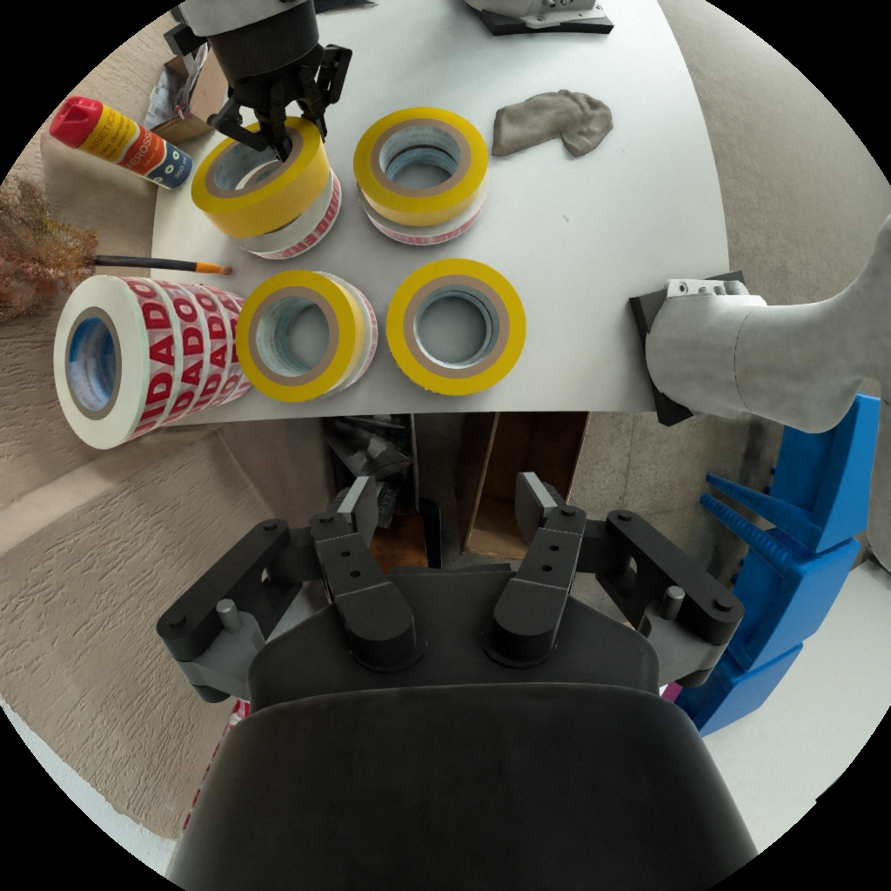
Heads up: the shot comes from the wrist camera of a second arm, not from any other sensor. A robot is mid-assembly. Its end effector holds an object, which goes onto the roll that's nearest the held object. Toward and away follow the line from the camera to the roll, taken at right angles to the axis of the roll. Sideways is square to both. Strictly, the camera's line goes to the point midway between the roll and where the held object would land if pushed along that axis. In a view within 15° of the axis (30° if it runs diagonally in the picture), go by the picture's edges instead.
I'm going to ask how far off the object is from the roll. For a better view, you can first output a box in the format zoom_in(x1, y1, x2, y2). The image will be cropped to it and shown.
zoom_in(140, 60, 380, 300)
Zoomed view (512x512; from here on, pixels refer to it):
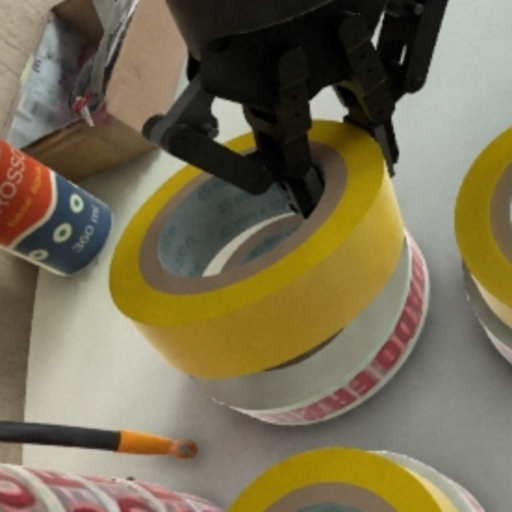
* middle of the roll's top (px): (284, 288)
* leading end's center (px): (270, 268)
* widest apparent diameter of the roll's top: 265 px
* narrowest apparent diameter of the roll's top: 193 px
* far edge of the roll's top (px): (214, 232)
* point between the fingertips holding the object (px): (345, 184)
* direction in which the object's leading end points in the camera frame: [-0.06, 0.02, 1.00]
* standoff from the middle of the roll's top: 50.3 mm
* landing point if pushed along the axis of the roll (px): (311, 302)
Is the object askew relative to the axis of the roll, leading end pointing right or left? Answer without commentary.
left
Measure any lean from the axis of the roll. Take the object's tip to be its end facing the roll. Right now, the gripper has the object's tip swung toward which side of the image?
Left
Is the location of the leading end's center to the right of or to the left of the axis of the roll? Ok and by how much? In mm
right, 3.7 mm
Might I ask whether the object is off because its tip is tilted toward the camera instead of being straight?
Yes
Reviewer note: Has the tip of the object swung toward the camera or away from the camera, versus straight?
The tip has swung 11° toward the camera.
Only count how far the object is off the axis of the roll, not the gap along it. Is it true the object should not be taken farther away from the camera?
No
